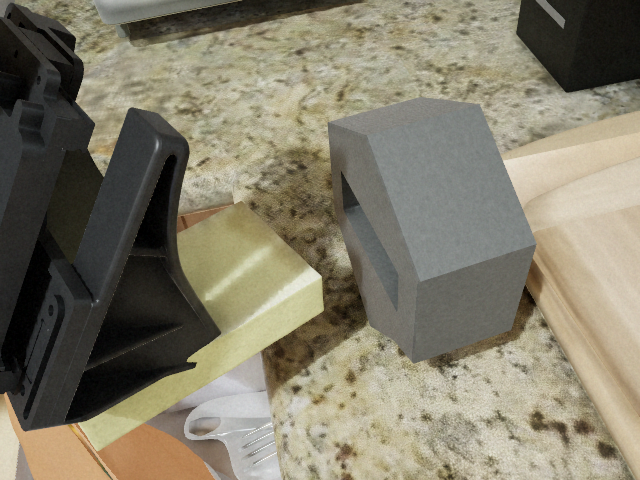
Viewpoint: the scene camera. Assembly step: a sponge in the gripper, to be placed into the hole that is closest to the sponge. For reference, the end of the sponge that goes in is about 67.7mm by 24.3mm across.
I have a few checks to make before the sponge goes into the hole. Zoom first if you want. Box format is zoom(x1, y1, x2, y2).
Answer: zoom(110, 20, 470, 380)
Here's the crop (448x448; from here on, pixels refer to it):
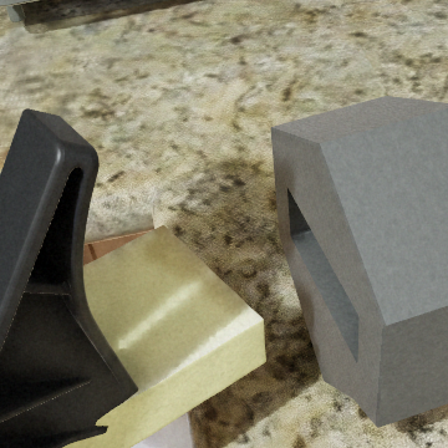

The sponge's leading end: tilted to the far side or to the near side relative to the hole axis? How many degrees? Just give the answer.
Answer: 15° to the far side

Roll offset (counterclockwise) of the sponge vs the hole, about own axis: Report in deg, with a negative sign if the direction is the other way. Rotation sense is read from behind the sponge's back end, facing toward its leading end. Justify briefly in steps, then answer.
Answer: Across its leading end, its midline runs from (168, 245) to (266, 341)
Matched to the hole, that would run from (167, 242) to (266, 344)
So it's rolled about 3° counterclockwise
=> +3

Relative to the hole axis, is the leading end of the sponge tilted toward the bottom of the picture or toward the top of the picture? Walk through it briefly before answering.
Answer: Leading end at (213, 289)
30 mm back along its center line: (147, 326)
If it were straight, that would be at (139, 312)
The difference has a component of 15.9 px toward the bottom of the picture
At about 2.64 px/mm, that's 15.9 / 2.64 = 6.0 mm
Its back end leans asin(6.0 / 30) = 12° that way, so its leading end points toward the top of the picture
=> up

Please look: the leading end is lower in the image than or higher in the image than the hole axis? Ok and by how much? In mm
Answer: 5.5 mm higher

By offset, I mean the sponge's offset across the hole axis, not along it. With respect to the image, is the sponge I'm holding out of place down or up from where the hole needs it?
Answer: up

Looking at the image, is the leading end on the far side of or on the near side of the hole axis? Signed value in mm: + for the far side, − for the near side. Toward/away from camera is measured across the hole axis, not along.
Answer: +6.8

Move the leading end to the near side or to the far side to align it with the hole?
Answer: near side

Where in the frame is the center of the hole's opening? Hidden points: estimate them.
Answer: (320, 271)

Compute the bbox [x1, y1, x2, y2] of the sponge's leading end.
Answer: [164, 223, 267, 361]

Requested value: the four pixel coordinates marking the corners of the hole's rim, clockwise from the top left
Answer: (287, 186), (359, 317), (357, 365), (290, 236)

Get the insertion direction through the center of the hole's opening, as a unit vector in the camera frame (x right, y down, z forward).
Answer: [0.94, -0.29, 0.16]

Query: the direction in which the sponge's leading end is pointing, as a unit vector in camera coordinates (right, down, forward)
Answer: [0.80, -0.45, 0.40]

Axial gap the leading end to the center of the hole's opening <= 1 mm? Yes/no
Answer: no

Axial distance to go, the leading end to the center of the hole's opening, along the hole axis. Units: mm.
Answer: 41.4 mm

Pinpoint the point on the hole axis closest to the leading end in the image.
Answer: (219, 303)

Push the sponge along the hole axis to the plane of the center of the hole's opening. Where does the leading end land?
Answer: (312, 259)

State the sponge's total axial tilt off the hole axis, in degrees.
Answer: 19
